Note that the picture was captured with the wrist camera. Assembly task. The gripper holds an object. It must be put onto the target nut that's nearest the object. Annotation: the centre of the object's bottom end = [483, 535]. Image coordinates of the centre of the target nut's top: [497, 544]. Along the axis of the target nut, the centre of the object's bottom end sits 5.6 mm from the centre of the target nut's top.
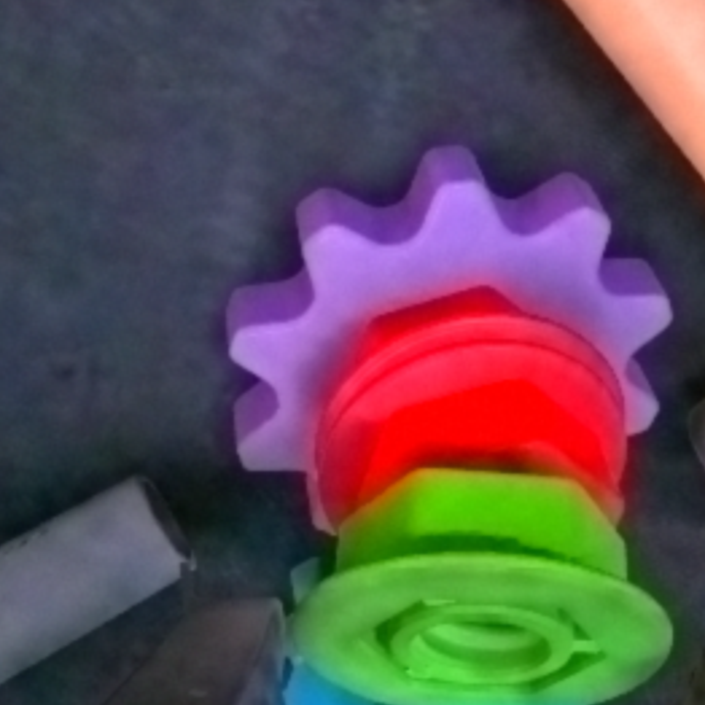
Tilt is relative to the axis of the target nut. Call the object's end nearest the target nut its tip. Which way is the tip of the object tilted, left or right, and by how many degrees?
Right, 16 degrees
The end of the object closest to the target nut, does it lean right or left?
It leans right.
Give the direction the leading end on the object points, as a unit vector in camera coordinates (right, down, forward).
[-0.01, -0.67, 0.74]
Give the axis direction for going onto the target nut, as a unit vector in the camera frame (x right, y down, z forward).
[-0.24, -0.41, 0.88]
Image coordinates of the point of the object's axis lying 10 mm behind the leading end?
[481, 628]
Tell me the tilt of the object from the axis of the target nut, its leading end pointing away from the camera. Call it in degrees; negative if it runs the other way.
-15
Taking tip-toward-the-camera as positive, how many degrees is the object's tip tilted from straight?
15 degrees
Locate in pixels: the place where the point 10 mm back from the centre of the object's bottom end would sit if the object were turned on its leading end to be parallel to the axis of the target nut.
[506, 609]
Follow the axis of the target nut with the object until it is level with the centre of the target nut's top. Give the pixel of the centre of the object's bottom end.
[472, 497]
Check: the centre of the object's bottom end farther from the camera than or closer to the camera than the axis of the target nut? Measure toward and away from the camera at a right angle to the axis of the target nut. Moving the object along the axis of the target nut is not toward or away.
Closer
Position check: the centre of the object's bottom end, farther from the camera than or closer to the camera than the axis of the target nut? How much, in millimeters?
Closer, 7.4 mm
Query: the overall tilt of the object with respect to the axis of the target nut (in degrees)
21 deg
